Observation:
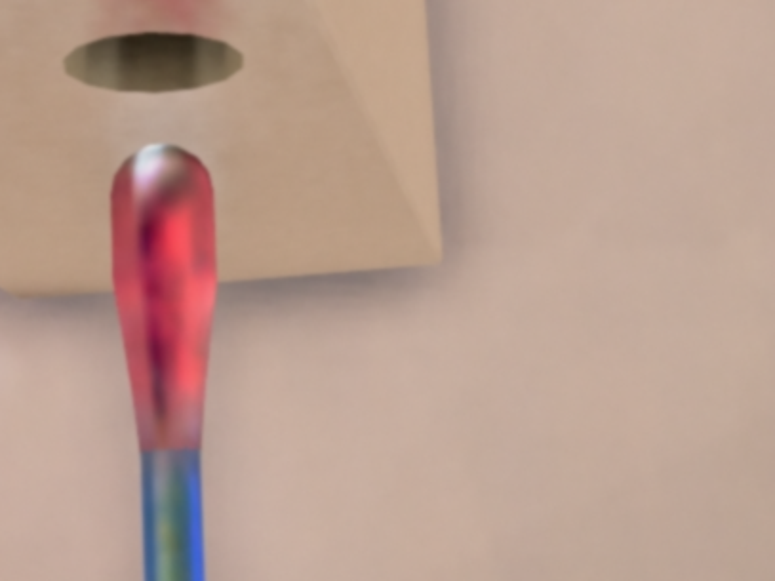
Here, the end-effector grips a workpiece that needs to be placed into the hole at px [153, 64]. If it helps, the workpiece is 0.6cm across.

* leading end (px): (160, 145)
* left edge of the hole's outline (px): (61, 66)
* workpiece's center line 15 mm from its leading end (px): (169, 404)
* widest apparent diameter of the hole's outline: 180 px
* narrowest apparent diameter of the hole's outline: 60 px
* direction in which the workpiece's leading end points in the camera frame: [-0.04, -0.98, 0.22]
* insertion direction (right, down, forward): [-0.04, -0.97, 0.23]
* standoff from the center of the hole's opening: 2.1 mm
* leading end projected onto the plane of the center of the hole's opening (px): (159, 111)
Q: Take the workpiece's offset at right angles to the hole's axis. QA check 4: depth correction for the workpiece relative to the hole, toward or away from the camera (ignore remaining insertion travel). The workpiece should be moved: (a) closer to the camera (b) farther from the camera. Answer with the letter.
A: a
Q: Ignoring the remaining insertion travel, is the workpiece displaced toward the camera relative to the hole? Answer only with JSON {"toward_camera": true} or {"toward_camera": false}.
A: {"toward_camera": false}
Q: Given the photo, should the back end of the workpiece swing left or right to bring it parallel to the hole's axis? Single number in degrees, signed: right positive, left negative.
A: 0
